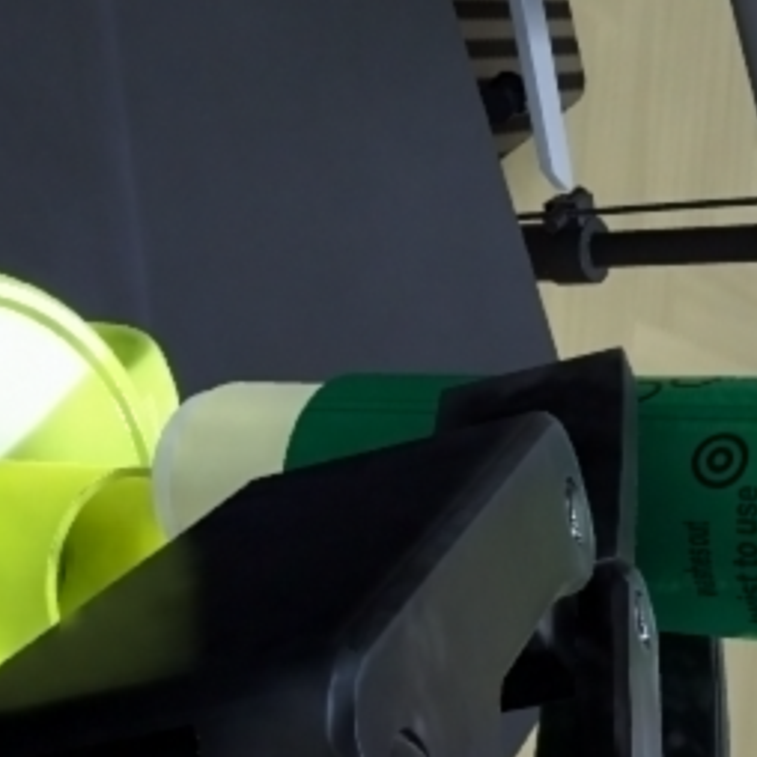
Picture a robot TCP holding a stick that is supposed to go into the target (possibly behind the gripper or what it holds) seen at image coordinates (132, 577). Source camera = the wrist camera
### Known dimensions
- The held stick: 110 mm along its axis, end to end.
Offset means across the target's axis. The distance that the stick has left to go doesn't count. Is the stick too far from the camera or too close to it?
Too far from the camera, by 8.0 mm.
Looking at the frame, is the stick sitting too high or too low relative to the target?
Too high
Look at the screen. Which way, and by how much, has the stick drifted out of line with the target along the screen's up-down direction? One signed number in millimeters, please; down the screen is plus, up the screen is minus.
-14.5 mm
